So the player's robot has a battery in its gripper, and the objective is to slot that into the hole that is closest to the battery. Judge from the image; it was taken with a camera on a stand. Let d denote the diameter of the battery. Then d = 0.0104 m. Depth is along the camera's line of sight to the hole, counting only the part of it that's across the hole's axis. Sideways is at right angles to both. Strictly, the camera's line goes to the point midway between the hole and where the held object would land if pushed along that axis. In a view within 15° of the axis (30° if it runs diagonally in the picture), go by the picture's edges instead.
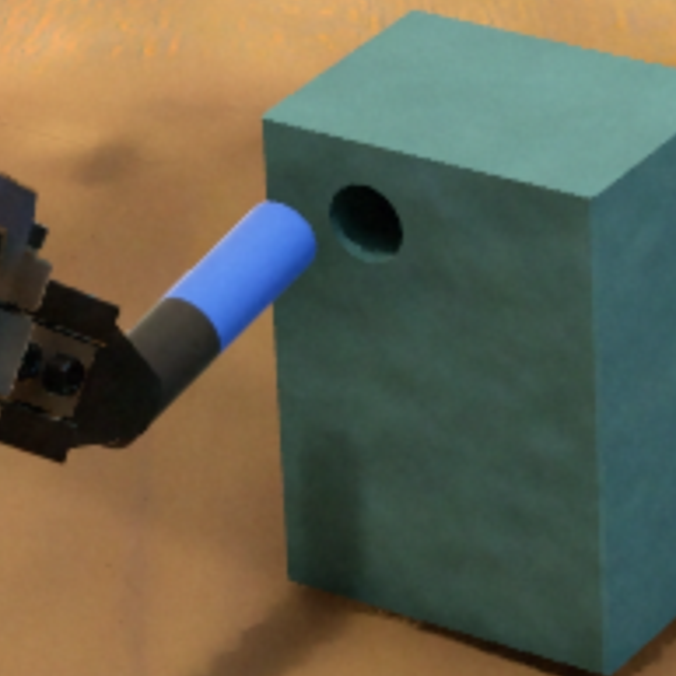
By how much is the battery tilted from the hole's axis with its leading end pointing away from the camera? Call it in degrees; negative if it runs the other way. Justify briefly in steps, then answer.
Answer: Leading end at (288, 229)
30 mm back along its center line: (161, 355)
If it were straight, that would be at (158, 323)
The difference has a component of 18.2 px farther from the camera
At about 5.6 px/mm, that's 18.2 / 5.6 = 3.2 mm
Its tail end leans asin(3.2 / 30) = 6° that way, so its leading end points closer to the camera
Answer: -6
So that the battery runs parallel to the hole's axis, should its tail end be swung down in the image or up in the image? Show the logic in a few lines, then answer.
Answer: Leading end at (288, 229)
30 mm back along its center line: (161, 355)
If it were straight, that would be at (158, 323)
The difference has a component of 27.3 px down in the image
At about 7.89 px/mm, that's 27.3 / 7.89 = 3.5 mm
Its tail end leans asin(3.5 / 30) = 7° that way, so its leading end points up in the image
Answer: Up
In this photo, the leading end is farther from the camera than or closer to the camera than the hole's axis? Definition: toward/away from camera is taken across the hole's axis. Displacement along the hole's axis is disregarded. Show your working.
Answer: Leading end at (288, 229), hole at (365, 223)
Gap along the axis ≈ 7.9 mm
Pushed straight in, it lands at (321, 205)
Its miss has a component of 24.2 px farther from the camera
Scale that way ≈ 5.64 px/mm
Offset = 24.2 / 5.64 = 4.3 mm
Answer: Farther
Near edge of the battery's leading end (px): (309, 214)
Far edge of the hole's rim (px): (340, 242)
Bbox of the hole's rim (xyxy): [329, 184, 402, 263]
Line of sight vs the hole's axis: 42°
